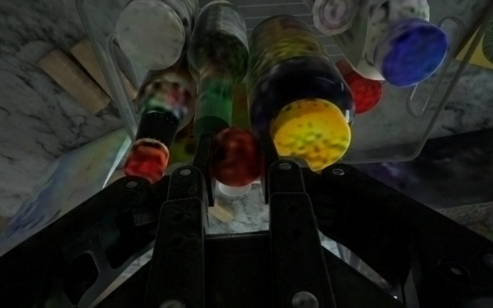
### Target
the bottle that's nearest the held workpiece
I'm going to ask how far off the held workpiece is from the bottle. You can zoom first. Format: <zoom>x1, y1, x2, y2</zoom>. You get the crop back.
<zoom>170, 90, 330, 250</zoom>
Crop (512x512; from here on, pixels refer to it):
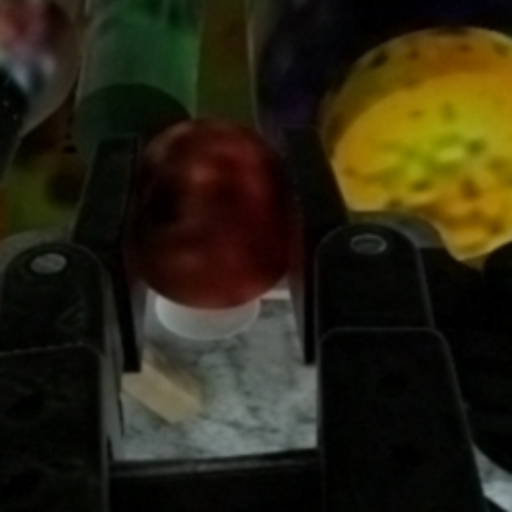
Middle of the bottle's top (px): (133, 134)
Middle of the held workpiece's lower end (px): (209, 181)
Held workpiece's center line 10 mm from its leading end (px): (210, 218)
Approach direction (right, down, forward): [-0.04, -0.67, 0.74]
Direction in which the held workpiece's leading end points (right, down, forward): [-0.05, -0.60, 0.80]
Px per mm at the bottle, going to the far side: 4.6
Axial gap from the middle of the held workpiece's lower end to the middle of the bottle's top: 9.7 mm
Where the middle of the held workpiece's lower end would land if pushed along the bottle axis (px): (209, 145)
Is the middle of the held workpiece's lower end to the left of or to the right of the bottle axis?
Right
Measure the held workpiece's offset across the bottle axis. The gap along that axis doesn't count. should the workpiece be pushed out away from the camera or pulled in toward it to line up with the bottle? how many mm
pulled in toward the camera, 1.5 mm
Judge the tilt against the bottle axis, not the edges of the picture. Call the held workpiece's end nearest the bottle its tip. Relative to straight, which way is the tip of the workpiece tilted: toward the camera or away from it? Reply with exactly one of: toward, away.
away
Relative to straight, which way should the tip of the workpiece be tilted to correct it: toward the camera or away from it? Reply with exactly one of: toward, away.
toward
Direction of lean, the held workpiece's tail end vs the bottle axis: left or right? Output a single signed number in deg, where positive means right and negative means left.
0
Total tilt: 5 degrees
